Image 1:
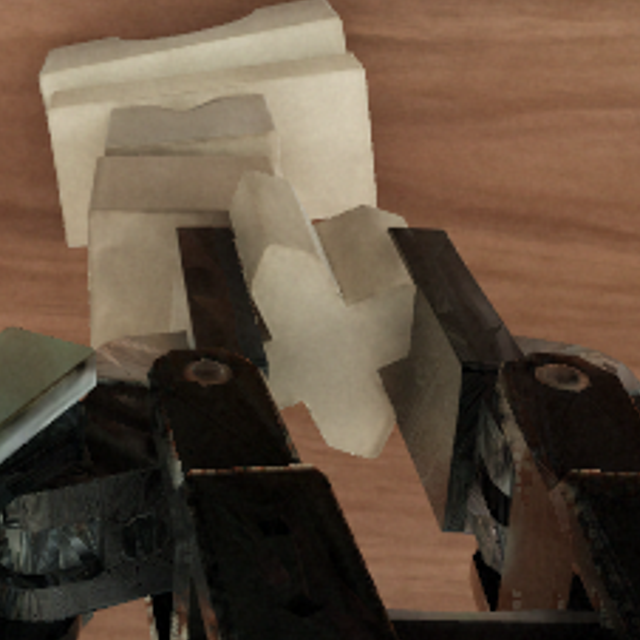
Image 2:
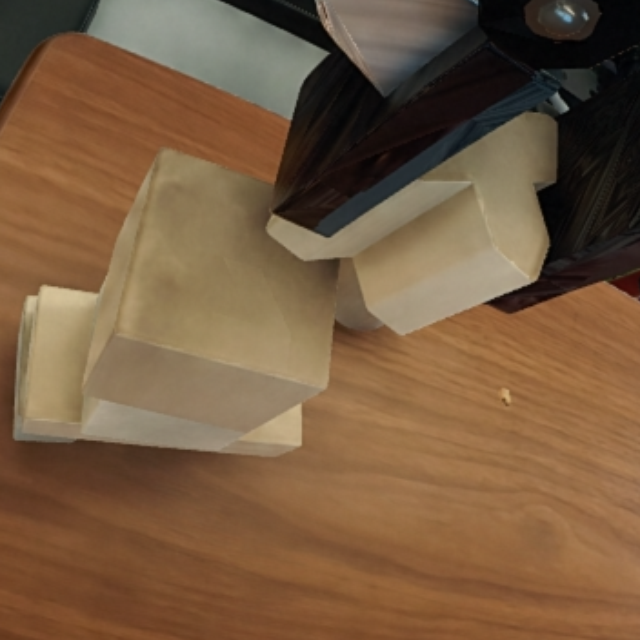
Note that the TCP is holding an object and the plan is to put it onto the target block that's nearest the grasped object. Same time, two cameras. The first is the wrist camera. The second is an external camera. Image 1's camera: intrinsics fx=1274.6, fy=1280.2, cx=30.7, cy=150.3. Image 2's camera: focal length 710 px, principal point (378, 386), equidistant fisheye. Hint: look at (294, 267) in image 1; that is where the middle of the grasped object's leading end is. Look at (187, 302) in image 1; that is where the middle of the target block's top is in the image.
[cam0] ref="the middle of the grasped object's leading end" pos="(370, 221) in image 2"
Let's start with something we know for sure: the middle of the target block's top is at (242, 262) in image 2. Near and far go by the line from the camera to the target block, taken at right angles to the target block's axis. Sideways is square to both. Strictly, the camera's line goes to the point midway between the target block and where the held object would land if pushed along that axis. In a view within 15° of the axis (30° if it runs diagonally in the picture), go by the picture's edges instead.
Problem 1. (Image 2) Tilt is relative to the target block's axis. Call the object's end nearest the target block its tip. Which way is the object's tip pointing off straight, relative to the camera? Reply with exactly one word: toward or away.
away
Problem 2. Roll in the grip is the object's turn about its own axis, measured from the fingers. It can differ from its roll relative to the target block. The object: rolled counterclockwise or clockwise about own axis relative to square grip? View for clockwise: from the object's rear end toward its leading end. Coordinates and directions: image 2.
Clockwise
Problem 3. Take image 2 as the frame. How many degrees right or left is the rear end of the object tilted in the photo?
5° right.
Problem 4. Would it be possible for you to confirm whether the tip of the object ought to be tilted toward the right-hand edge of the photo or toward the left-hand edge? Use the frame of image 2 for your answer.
It ought to be tilted toward the right-hand edge.
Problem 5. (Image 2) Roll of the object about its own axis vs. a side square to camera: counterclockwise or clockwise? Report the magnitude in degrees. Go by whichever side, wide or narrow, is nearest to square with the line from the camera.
21° counterclockwise
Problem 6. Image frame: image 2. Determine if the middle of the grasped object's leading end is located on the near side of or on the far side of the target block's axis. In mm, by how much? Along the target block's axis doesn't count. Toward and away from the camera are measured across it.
14.8 mm to the far side
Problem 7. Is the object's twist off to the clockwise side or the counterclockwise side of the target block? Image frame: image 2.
clockwise
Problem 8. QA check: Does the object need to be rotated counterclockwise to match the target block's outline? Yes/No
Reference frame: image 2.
Yes
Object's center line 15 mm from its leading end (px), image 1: (311, 316)
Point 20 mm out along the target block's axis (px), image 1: (190, 359)
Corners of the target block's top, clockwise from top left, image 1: (86, 210), (288, 209), (285, 393), (90, 391)
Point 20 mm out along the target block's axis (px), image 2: (307, 188)
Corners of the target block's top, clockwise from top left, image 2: (160, 142), (348, 208), (330, 390), (111, 334)
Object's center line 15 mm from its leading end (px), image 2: (438, 177)
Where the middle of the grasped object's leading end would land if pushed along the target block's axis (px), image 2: (345, 243)
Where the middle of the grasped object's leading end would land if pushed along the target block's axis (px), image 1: (289, 249)
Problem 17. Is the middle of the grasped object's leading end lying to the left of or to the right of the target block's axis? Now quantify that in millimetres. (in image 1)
15.9 mm right
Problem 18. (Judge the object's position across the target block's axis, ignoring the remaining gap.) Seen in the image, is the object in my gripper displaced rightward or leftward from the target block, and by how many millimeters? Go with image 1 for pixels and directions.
Rightward, 15.9 mm
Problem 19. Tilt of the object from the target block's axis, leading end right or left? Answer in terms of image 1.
Left
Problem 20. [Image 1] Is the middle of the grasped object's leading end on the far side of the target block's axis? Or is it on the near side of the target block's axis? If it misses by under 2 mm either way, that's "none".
Near side
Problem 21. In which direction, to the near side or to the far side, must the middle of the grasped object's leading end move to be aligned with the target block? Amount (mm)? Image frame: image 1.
5.9 mm to the far side
